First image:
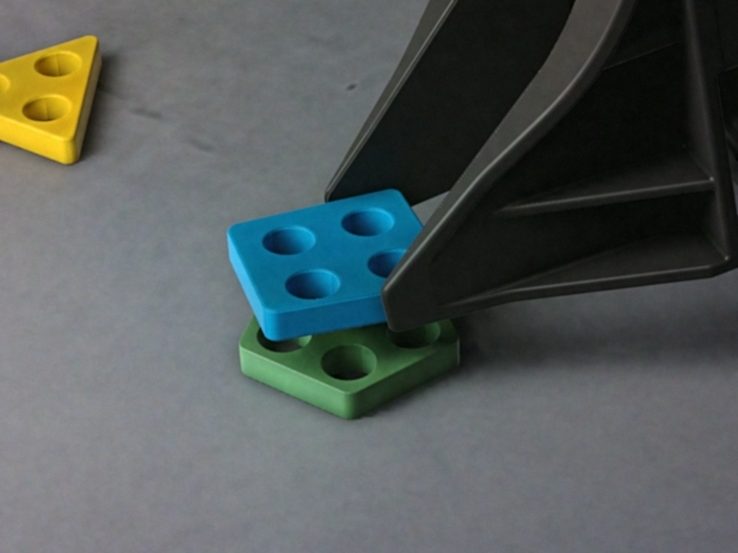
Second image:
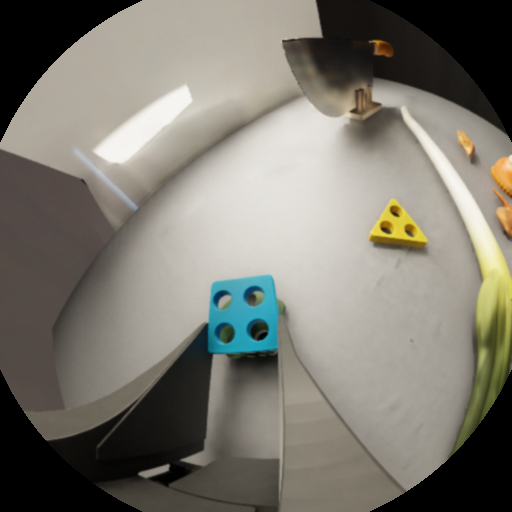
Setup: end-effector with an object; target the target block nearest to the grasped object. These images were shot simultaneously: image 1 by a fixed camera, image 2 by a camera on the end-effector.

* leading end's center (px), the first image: [338, 280]
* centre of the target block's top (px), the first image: [349, 320]
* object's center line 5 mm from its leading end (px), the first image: [337, 263]
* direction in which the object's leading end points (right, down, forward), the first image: [0.04, 0.82, 0.56]
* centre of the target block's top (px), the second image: [248, 322]
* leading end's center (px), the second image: [244, 316]
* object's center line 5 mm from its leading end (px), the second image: [242, 314]
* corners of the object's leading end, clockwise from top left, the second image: [212, 286], [275, 277], [284, 349], [213, 354]
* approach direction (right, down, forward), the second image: [0.28, 0.48, 0.83]
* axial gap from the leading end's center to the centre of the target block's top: 11.1 mm
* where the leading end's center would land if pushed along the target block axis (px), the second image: [250, 319]
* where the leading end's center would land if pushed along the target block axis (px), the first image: [340, 317]
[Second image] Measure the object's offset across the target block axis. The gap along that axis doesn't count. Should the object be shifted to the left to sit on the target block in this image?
Yes
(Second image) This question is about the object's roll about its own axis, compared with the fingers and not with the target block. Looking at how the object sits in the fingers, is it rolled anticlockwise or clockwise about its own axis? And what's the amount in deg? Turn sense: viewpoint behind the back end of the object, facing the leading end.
anticlockwise, 0.3°
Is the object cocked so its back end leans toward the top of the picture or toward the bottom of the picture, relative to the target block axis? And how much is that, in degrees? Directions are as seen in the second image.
down, 0.6°
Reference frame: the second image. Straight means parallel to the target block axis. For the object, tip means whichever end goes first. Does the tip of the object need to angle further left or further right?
Further right
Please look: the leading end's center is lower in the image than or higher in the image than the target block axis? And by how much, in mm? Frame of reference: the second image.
higher, 1.7 mm
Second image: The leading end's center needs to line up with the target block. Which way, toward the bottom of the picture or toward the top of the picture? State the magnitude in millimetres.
down, 1.7 mm
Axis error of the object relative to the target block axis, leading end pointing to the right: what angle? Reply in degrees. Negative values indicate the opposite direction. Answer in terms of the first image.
0.3
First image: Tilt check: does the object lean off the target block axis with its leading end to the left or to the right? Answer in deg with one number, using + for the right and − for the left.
0.3
